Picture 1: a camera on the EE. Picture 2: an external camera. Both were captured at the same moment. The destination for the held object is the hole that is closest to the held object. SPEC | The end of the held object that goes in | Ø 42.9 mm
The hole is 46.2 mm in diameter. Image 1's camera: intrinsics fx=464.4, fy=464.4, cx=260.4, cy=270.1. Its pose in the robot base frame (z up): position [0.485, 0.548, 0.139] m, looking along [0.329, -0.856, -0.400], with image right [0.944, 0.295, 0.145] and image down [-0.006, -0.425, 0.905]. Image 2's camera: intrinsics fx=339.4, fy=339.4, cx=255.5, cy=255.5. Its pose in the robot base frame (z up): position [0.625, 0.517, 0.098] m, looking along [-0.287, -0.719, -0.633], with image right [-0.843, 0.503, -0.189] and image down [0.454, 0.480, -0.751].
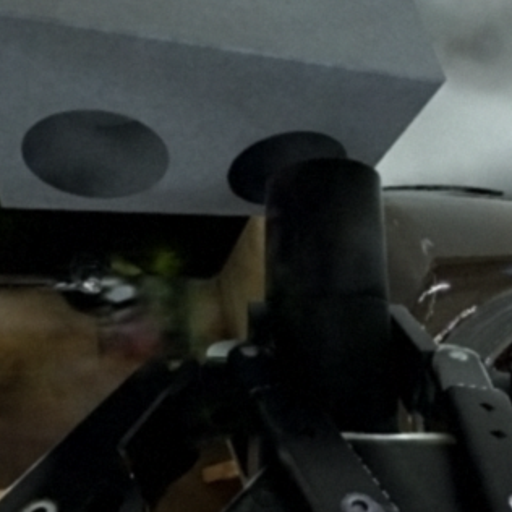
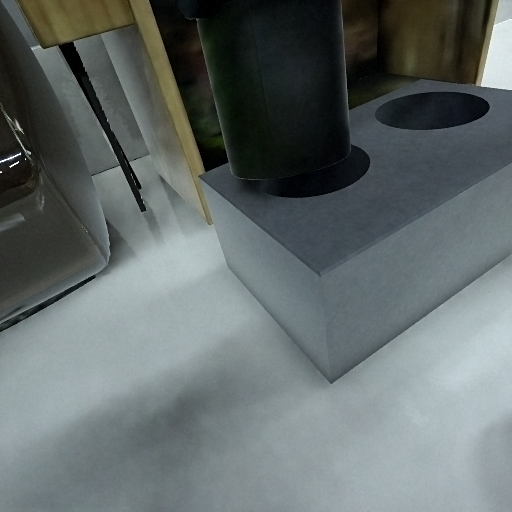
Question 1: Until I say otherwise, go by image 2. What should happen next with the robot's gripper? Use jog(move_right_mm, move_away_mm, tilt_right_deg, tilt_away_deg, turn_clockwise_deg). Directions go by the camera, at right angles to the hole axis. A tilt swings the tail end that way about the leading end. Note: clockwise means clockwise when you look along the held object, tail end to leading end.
jog(6.7, 9.8, 1, -12, 0)
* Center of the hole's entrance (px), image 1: [287, 172]
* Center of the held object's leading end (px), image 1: [322, 184]
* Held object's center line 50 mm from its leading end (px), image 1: [326, 317]
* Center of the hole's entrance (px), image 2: [308, 166]
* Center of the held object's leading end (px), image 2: [289, 160]
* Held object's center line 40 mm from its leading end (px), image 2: [269, 30]
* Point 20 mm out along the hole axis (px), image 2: [303, 114]
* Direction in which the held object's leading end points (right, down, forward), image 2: [0.20, 0.87, 0.45]
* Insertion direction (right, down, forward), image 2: [0.19, 0.75, 0.63]
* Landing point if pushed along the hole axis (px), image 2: [292, 180]
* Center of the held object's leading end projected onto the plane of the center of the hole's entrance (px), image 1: [318, 167]
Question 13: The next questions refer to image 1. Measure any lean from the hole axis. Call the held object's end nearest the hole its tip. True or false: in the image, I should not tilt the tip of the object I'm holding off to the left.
False
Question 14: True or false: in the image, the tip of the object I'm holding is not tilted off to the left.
True
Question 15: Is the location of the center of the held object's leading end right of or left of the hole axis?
Right
